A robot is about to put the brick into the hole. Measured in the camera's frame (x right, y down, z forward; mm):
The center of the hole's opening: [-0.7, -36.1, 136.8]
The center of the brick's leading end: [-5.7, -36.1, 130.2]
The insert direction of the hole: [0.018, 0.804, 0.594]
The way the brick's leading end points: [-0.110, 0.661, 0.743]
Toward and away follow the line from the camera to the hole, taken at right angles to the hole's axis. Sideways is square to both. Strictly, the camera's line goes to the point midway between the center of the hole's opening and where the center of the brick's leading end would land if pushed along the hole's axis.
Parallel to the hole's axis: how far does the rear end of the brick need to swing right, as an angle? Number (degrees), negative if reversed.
-7
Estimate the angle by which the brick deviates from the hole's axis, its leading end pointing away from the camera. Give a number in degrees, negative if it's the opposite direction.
12
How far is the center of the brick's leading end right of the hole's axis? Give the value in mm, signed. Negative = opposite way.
-5
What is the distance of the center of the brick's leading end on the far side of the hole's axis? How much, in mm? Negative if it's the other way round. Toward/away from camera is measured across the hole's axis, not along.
-5
